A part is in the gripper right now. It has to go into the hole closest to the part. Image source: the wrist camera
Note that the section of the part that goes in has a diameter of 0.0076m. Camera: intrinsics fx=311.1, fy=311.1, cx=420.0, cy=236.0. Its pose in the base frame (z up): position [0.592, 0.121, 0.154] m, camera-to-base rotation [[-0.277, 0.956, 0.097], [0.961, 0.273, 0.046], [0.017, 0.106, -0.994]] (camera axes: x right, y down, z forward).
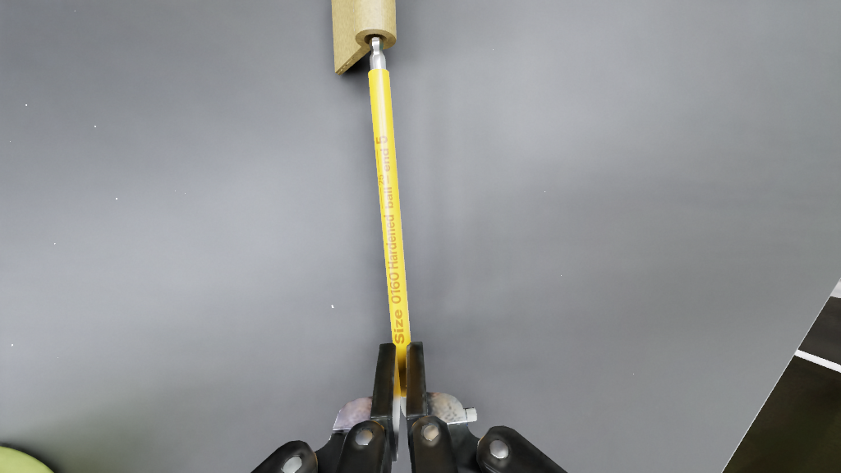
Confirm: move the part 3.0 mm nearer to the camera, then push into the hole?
Not yet. That move goes the wrong way. Swing the part's back end 3 degrees to the left and 3 degrees nearer to the camera, pivoting on its leading end. Shift the part 3.0 mm further from the camera. Then guide it straight in.
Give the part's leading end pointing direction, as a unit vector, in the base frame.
[-0.94, -0.35, 0.05]
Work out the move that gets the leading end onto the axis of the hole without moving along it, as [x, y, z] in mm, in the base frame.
[0.1, -0.3, -3.0]
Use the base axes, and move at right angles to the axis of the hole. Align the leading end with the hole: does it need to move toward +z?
no
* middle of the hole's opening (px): [375, 40]
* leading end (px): [375, 38]
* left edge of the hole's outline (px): [363, 39]
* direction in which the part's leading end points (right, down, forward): [-0.07, -0.98, -0.16]
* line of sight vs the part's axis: 67 degrees
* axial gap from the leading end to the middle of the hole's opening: 1.0 mm
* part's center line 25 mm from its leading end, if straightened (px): [378, 110]
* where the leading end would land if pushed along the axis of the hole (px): [375, 35]
